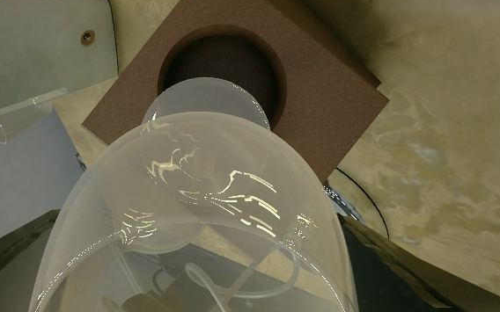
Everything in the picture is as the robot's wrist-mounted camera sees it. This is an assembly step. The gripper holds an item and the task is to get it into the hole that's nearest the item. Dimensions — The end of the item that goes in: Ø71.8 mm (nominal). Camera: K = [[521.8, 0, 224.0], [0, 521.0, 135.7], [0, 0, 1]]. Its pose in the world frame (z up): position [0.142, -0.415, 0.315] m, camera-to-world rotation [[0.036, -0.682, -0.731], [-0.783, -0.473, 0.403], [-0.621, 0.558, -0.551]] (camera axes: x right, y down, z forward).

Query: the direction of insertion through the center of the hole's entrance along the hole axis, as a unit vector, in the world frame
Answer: [-0.70, 0.44, -0.55]
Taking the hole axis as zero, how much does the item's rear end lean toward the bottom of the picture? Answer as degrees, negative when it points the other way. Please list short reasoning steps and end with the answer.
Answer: Leading end at (205, 142)
50 mm back along its center line: (204, 166)
If it were straight, that would be at (205, 148)
The difference has a component of 18.4 px toward the bottom of the picture
At about 2.19 px/mm, that's 18.4 / 2.19 = 8.4 mm
Its rear end leans asin(8.4 / 50) = 10° that way, so its leading end points toward the top of the picture
Answer: 10
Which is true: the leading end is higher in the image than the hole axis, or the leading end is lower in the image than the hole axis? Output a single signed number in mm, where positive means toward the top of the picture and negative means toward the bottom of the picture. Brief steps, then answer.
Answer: Leading end at (205, 142), hole at (222, 89)
Gap along the axis ≈ 16.3 mm
Pushed straight in, it lands at (205, 141)
Its miss has a component of 51.4 px toward the bottom of the picture
Scale that way ≈ 1.73 px/mm
Offset = 51.4 / 1.73 = 29.7 mm
Answer: -29.7
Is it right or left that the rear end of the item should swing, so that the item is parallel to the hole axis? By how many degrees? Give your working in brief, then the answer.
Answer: Leading end at (205, 142)
50 mm back along its center line: (204, 166)
If it were straight, that would be at (205, 148)
The difference has a component of 0.7 px left
At about 2.2 px/mm, that's 0.7 / 2.2 = 0.3 mm
Its rear end leans asin(0.3 / 50) = 0° that way
Answer: 0°
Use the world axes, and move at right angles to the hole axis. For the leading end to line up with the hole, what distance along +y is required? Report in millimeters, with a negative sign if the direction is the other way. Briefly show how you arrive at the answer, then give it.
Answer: Move right ≈ 9.6 mm, along [0.01, -0.77, -0.64]
Move toward the bottom of the picture ≈ -29.8 mm, along [-0.71, -0.46, 0.54]
y: 9.6 × -0.77 + -29.8 × -0.46 = 6.3 mm
Answer: 6.3
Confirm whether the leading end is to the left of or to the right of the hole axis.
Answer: left
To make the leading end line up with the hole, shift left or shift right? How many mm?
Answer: right, 9.6 mm
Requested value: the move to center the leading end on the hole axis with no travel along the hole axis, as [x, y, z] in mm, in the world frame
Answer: [21.3, 6.2, -22.1]
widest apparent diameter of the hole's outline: 130 px
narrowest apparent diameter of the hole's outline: 129 px
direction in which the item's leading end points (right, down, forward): [-0.02, -0.21, 0.98]
